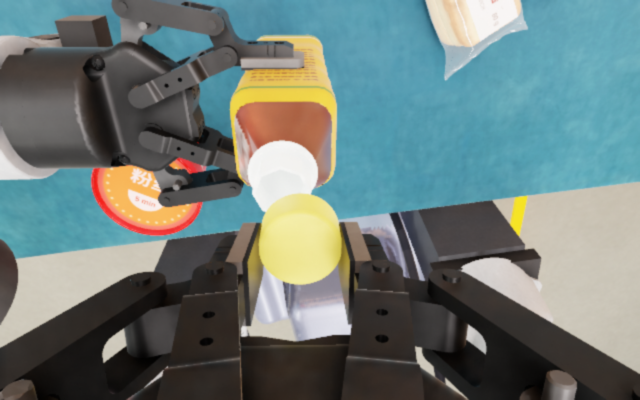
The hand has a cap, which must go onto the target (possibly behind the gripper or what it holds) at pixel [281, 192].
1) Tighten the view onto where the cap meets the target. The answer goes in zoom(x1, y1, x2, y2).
zoom(230, 130, 380, 280)
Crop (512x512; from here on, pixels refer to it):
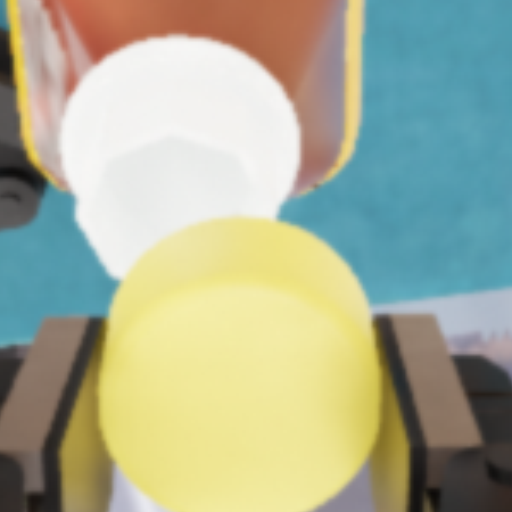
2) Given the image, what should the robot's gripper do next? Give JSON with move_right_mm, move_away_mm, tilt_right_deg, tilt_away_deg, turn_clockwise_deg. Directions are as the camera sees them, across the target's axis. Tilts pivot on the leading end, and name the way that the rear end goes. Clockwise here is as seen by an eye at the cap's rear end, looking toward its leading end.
{"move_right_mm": -8.2, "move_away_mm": -4.6, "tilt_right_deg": 0, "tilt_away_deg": 10, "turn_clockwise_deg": 0}
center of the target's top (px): (176, 213)
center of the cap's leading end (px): (240, 338)
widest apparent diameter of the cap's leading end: 265 px
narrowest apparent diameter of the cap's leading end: 237 px
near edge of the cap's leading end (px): (245, 215)
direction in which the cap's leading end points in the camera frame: [-0.05, -0.37, 0.93]
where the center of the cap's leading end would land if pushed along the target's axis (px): (239, 246)
